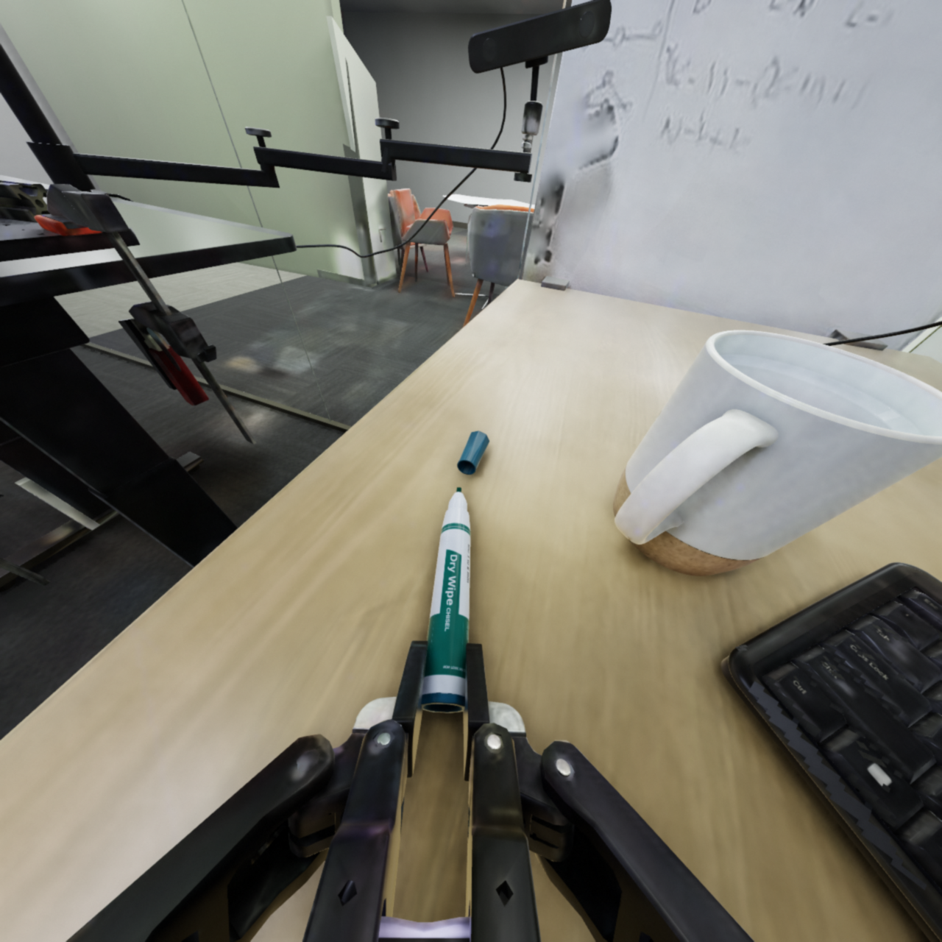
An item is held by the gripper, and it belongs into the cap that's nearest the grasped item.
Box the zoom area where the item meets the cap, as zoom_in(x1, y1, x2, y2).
zoom_in(410, 430, 510, 530)
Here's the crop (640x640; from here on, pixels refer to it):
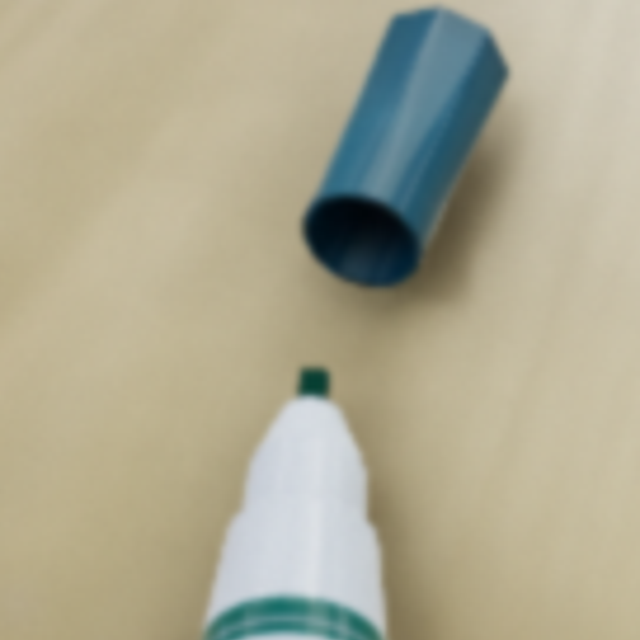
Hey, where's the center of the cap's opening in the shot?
(361, 241)
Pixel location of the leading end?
(315, 373)
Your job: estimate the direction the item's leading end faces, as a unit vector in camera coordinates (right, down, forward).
[0.02, -0.67, 0.74]
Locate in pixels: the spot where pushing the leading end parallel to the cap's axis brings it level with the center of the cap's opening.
(363, 264)
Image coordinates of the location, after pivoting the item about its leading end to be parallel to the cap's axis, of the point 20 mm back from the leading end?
(253, 512)
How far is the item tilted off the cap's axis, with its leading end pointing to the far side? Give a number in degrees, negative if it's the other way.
7
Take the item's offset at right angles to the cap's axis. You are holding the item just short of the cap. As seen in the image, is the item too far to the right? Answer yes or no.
Yes
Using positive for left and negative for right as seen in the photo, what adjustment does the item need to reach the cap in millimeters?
+1.3 mm
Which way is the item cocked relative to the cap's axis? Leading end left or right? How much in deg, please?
left, 14°
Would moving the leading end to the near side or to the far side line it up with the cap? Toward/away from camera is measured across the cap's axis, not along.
near side
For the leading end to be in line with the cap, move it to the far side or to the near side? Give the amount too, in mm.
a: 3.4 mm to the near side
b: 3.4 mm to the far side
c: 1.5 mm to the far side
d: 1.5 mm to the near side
a
